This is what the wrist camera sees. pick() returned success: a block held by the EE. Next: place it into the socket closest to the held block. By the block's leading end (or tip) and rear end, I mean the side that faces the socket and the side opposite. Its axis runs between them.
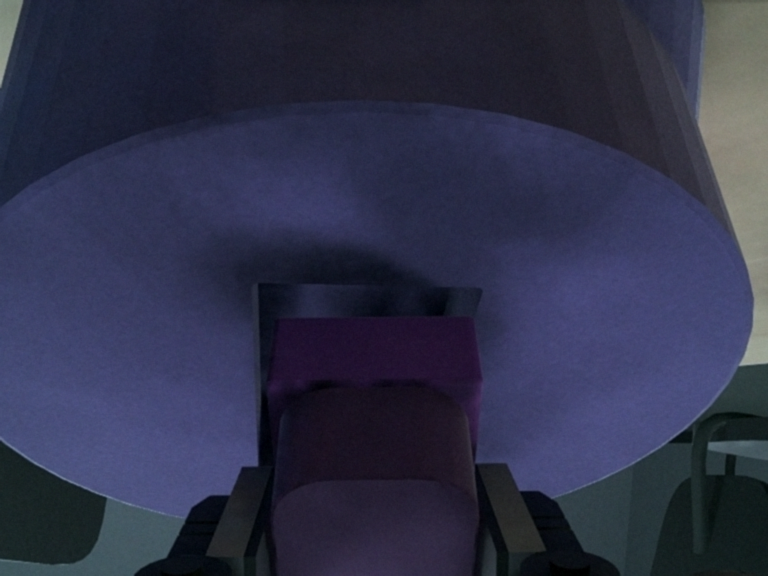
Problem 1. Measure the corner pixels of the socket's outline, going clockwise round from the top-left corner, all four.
(251,282), (484,287), (425,470), (256,469)
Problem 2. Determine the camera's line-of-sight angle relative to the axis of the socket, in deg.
60.6°
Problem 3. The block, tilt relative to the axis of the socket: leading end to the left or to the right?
right
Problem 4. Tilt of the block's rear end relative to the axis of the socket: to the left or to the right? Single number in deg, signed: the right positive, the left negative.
-1.6
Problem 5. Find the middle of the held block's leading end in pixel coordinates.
(374,450)
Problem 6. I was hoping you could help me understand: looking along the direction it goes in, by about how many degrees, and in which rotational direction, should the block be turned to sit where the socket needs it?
4.8° clockwise
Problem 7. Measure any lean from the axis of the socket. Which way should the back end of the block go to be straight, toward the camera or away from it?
Away from the camera, by 16.5°.
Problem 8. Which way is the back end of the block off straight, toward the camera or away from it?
Toward the camera, by 16.5°.
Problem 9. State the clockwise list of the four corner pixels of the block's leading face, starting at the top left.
(273,314), (474,314), (453,557), (294,559)
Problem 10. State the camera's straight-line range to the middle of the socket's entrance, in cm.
17.1 cm
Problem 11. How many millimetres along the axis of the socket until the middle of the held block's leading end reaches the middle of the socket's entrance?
11.9 mm
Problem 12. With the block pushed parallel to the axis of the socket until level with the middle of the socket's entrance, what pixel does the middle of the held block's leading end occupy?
(371,392)
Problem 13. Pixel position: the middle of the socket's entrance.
(353,392)
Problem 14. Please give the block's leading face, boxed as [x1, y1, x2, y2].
[273, 314, 474, 559]
